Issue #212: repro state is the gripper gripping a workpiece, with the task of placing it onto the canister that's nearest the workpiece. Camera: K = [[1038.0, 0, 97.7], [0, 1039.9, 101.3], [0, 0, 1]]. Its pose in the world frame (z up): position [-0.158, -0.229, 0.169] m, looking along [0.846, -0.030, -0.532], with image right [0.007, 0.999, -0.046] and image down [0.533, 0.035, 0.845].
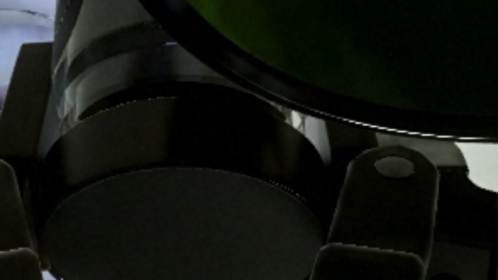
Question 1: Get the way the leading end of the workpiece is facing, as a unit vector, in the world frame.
[0.12, 0.00, -0.99]

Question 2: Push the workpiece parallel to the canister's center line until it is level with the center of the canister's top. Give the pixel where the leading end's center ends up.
x=182, y=115

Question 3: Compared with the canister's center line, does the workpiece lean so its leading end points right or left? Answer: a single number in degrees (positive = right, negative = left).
0

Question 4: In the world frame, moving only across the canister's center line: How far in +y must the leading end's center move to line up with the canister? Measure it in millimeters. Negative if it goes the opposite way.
0

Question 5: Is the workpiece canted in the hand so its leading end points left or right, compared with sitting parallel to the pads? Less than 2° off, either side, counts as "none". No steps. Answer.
none

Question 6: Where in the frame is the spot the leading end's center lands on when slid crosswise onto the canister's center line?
x=181, y=184

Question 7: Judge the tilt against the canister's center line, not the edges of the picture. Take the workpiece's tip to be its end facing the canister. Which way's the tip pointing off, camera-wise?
Away from the camera.

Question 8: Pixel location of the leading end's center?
x=182, y=186

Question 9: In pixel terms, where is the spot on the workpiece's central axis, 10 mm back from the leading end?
x=182, y=240

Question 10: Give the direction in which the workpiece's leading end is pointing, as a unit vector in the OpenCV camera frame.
[0.05, -0.77, 0.63]

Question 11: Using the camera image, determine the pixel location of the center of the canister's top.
x=181, y=113

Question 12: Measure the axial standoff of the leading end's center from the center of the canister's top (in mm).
13 mm
